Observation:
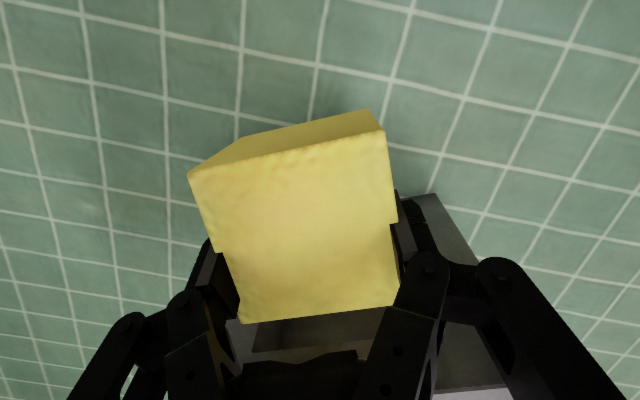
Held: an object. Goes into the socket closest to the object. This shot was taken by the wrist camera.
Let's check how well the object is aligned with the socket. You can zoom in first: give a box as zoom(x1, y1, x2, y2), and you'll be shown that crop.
zoom(150, 50, 500, 400)
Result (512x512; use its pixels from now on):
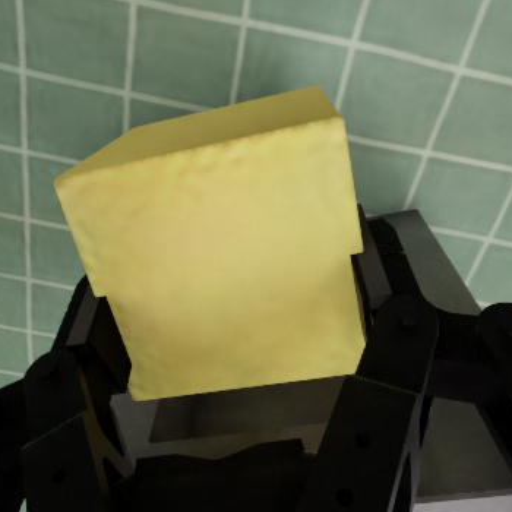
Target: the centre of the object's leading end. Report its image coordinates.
(258, 320)
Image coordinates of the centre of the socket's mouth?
(265, 348)
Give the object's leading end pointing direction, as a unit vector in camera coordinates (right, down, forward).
[0.21, 0.91, 0.35]
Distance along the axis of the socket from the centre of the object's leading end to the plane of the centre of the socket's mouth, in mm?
13.6 mm
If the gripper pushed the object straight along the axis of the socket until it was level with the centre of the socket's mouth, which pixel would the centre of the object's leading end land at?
(266, 349)
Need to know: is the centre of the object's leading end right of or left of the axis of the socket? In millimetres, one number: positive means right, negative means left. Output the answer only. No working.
0.2
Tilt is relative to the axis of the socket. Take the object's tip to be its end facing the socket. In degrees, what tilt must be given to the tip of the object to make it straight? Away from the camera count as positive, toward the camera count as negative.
+6°
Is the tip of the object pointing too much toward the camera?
Yes
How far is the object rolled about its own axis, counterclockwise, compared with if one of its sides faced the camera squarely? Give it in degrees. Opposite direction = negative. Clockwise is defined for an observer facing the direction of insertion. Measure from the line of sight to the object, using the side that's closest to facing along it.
-10
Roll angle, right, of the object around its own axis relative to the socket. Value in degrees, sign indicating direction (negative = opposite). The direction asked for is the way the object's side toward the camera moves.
0
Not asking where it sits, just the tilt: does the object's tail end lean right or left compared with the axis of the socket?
Right
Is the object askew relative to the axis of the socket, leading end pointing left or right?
Left
